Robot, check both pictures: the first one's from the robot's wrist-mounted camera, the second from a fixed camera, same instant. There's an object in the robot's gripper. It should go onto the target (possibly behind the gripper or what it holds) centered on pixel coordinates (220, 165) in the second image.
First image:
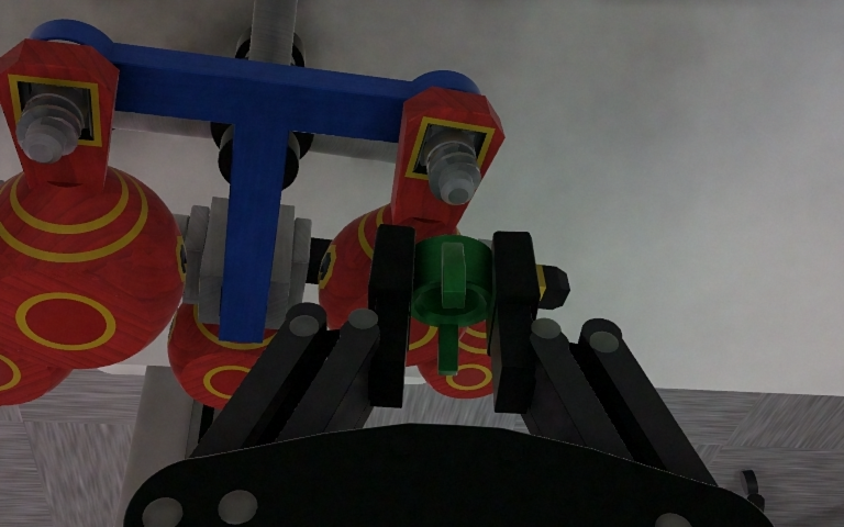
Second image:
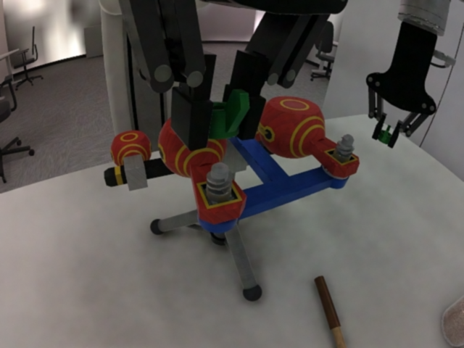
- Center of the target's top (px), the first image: (457,197)
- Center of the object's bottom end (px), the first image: (450,259)
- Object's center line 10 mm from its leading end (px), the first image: (450,301)
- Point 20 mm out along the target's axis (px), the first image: (467,266)
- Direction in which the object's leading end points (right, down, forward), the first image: [0.02, -0.82, 0.57]
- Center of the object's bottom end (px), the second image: (216,132)
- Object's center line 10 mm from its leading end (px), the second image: (216,108)
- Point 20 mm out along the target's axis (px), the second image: (223,119)
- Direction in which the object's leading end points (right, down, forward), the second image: [-0.04, 0.88, 0.47]
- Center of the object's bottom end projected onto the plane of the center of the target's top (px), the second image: (214,154)
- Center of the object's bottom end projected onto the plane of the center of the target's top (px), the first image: (445,223)

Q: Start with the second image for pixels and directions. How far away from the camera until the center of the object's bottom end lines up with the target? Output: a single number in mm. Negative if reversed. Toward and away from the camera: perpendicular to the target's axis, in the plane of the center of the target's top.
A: -7.1

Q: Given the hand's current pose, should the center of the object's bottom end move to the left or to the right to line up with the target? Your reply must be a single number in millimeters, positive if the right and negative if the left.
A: 2.4

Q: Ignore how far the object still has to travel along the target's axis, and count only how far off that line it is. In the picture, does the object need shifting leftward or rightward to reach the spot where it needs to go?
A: It needs shifting rightward.

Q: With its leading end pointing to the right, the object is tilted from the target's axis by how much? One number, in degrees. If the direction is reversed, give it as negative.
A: 2.6

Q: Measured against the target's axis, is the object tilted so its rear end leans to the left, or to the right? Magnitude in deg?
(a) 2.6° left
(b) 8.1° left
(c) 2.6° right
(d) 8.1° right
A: a

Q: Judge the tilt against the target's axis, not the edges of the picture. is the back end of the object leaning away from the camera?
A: yes

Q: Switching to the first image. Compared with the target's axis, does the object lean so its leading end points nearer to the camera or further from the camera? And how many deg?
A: Nearer, 9.9°

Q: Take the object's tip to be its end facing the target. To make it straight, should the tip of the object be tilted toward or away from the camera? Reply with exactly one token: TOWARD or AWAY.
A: AWAY
